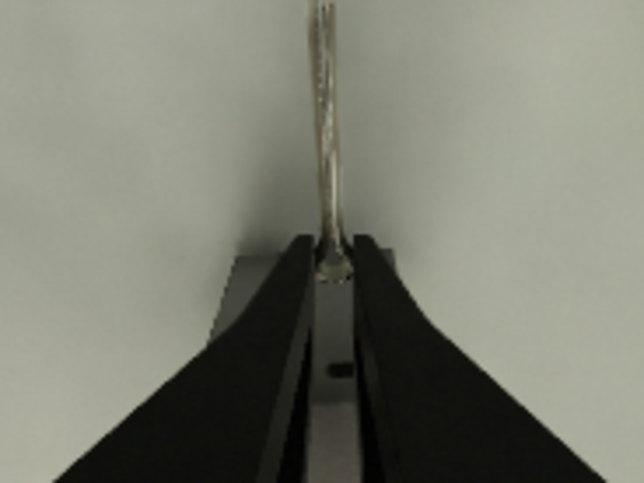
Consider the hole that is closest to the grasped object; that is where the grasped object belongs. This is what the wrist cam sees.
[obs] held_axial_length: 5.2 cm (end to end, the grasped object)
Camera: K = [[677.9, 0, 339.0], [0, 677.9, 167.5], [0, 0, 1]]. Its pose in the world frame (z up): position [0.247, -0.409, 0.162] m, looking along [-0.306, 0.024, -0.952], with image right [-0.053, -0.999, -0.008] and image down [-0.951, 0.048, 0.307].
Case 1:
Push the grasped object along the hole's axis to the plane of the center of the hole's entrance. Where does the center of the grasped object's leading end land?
(340, 375)

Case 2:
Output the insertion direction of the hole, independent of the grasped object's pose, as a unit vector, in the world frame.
[-1.00, 0.00, 0.00]

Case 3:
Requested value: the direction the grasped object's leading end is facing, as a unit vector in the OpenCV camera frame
[0.03, 0.85, 0.53]

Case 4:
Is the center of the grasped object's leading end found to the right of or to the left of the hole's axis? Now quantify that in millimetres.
left, 1.8 mm

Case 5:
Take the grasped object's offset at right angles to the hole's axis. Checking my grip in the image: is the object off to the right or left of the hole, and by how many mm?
Left, 1.8 mm

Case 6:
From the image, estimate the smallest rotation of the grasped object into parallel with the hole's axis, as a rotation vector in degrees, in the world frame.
[0, 14, 1]

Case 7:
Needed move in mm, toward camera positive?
-1.7 mm

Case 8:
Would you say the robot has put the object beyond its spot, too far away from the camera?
No

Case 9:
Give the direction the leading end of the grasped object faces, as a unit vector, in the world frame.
[-0.97, 0.02, -0.25]

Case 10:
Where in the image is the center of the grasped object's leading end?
(334, 280)

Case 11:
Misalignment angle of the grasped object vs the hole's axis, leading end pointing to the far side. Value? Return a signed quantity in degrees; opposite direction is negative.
14

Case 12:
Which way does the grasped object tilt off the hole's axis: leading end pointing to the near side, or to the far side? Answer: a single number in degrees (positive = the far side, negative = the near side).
14

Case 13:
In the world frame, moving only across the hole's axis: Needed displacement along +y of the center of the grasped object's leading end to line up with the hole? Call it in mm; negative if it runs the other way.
-1.7

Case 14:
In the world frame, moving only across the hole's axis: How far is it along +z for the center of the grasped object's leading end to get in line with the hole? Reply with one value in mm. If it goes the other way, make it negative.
-1.8

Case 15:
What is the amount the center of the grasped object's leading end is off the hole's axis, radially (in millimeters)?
2.5 mm

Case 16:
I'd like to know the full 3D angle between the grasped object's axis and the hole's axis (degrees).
14 deg
